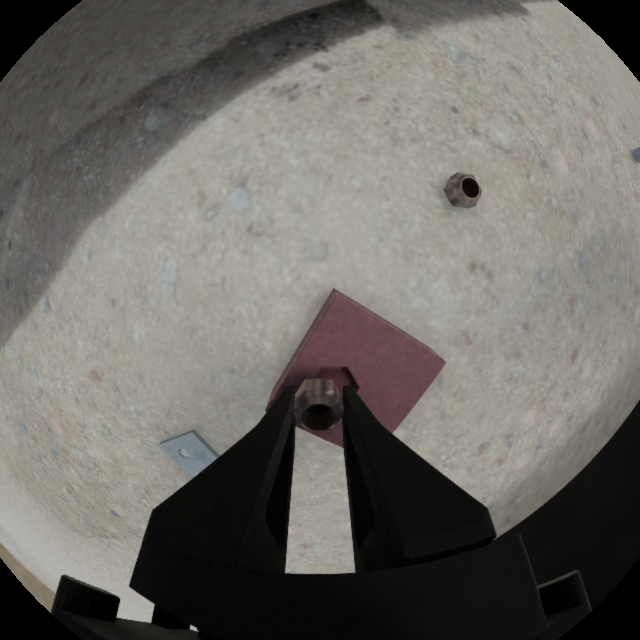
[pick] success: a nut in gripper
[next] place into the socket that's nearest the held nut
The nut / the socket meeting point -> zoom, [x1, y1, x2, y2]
[250, 300, 390, 440]
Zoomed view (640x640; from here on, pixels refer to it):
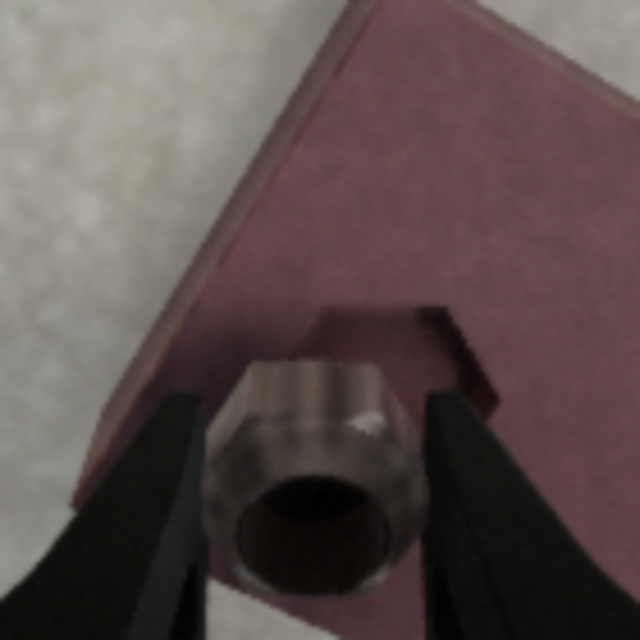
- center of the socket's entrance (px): (383, 400)
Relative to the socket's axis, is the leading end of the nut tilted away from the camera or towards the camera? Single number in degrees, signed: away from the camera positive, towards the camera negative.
-1
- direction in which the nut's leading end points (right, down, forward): [-0.01, -0.25, 0.97]
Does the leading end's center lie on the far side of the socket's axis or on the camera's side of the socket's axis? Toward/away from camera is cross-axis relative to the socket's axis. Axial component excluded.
camera's side
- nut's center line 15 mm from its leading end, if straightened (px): (311, 532)
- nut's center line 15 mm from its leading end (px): (313, 535)
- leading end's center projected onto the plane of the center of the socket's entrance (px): (313, 341)
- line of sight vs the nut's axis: 31 degrees
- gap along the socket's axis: 24 mm
